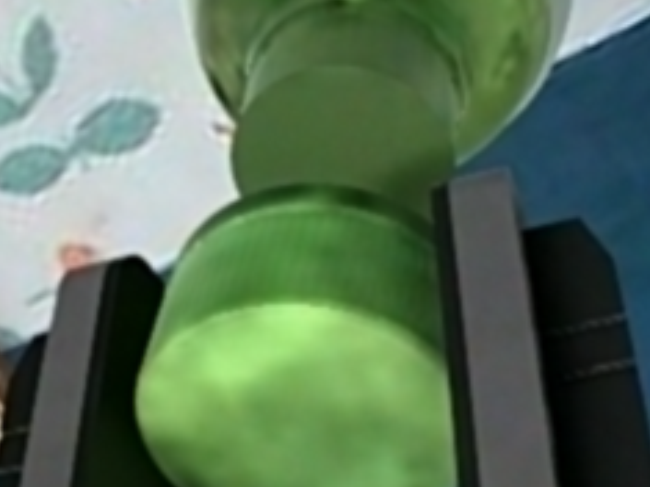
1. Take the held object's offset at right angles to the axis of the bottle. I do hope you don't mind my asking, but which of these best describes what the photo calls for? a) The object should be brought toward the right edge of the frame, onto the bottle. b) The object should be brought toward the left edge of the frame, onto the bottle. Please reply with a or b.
b

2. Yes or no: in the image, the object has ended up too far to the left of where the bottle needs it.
No

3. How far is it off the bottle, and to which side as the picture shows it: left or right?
0.8 mm to the right

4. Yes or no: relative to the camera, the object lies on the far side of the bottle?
Yes

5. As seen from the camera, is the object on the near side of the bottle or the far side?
far
